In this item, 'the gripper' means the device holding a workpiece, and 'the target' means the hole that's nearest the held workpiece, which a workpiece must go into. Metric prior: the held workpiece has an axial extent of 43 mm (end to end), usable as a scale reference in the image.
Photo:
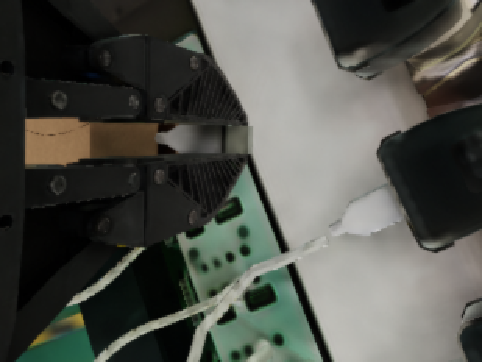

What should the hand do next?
Swing the workpiece's rear end 6° towards the camera, pivoting on its leading end. Shift the workpiece 1.8 mm down in the image and 9.4 mm away from the camera. Then guide it straight in.
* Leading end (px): [158, 138]
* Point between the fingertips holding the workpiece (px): [220, 139]
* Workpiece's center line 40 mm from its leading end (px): [243, 140]
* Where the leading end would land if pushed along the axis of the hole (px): [151, 137]
